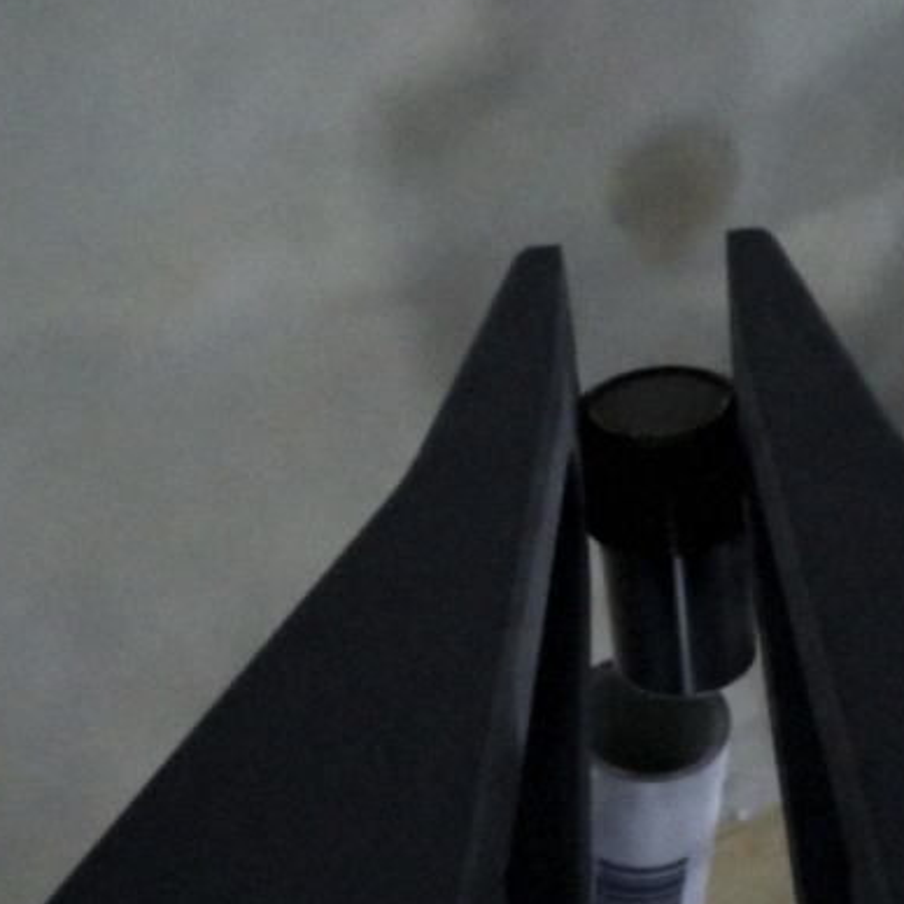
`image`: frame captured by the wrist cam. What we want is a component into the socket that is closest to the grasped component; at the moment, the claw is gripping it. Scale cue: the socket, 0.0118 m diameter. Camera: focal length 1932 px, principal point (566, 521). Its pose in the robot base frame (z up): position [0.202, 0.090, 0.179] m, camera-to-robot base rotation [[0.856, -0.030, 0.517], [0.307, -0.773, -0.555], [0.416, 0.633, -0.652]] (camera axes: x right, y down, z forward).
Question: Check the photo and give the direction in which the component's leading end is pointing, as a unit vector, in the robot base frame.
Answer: [0.34, -0.91, 0.25]

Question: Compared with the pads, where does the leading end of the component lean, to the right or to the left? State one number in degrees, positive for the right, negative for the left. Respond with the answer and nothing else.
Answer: +1

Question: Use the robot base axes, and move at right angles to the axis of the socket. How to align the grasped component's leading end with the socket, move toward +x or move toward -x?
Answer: -x

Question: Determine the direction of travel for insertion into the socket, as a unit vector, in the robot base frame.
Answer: [0.29, -0.96, 0.00]

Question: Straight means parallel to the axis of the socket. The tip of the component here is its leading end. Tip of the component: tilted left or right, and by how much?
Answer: Right by 11°

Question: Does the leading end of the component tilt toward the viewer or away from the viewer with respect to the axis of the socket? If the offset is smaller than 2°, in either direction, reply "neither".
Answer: toward

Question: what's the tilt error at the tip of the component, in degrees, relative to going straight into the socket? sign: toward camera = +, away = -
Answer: +11°

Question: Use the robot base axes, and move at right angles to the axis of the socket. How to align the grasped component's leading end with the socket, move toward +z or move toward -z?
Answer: +z

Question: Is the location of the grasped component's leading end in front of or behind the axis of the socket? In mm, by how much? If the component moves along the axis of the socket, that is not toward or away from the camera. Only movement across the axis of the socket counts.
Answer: 2.3 mm behind

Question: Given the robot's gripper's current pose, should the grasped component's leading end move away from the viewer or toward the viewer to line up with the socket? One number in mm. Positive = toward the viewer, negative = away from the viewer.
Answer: +2.3

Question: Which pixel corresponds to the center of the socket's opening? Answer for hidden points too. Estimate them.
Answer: (646, 715)

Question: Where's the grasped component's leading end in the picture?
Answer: (685, 657)

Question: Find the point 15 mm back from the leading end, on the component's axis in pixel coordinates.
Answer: (669, 501)

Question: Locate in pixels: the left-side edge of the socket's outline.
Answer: (573, 706)

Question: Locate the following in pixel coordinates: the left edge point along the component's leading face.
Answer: (614, 659)

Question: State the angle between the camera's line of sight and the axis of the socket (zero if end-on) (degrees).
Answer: 41

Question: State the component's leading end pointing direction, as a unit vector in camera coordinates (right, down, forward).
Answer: [0.12, 0.85, 0.52]

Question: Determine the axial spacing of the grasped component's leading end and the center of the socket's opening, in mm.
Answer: 5.0

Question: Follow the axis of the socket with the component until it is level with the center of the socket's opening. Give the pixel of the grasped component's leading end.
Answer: (680, 698)

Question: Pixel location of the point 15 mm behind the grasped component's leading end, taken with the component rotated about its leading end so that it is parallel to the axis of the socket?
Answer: (702, 524)
